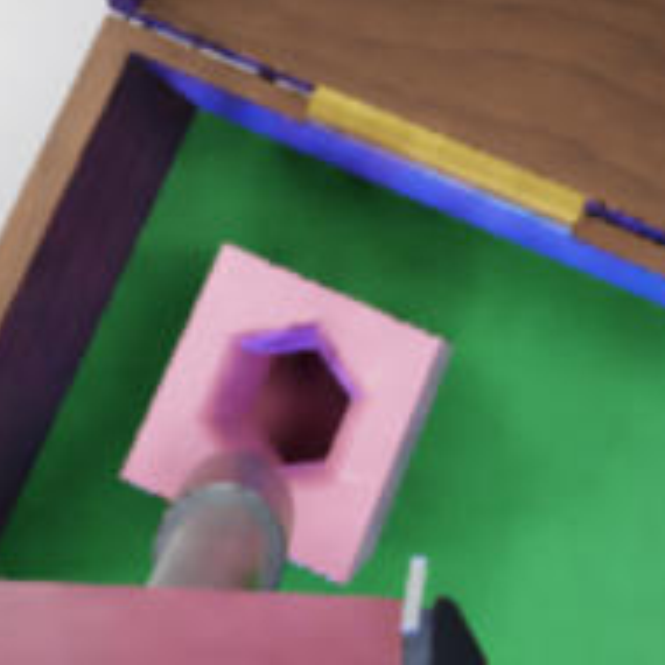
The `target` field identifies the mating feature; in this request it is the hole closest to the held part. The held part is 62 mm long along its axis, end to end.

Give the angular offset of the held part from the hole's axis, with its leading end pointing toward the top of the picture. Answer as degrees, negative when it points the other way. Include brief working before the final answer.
Leading end at [234, 513]
30 mm back along its center line: [197, 612]
If it were straight, that would be at [162, 543]
The difference has a component of 69.7 px toward the bottom of the picture
At about 14.57 px/mm, that's 69.7 / 14.57 = 4.8 mm
Its rear end leans asin(4.8 / 30) = 9° that way, so its leading end points toward the top of the picture
Answer: 9
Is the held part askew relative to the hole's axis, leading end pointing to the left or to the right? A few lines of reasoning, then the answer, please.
Leading end at [234, 513]
30 mm back along its center line: [197, 612]
If it were straight, that would be at [162, 543]
The difference has a component of 37.4 px to the right
At about 13.04 px/mm, that's 37.4 / 13.04 = 2.9 mm
Its rear end leans asin(2.9 / 30) = 6° that way, so its leading end points to the left
Answer: left
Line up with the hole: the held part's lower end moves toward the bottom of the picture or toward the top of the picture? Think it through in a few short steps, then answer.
Leading end at [234, 513], hole at [281, 408]
Gap along the axis ≈ 16.5 mm
Pushed straight in, it lands at [263, 501]
Its miss has a component of 92.7 px toward the bottom of the picture
Scale that way ≈ 10.3 px/mm
Offset = 92.7 / 10.3 = 9.0 mm
Answer: up
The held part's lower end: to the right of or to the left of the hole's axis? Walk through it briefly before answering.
Leading end at [234, 513], hole at [281, 408]
Gap along the axis ≈ 16.5 mm
Pushed straight in, it lands at [263, 501]
Its miss has a component of 16.2 px to the left
Scale that way ≈ 9.48 px/mm
Offset = 16.2 / 9.48 = 1.7 mm
Answer: left
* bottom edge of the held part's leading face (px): [232, 578]
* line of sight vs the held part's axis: 14°
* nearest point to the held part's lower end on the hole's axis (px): [255, 410]
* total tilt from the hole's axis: 11°
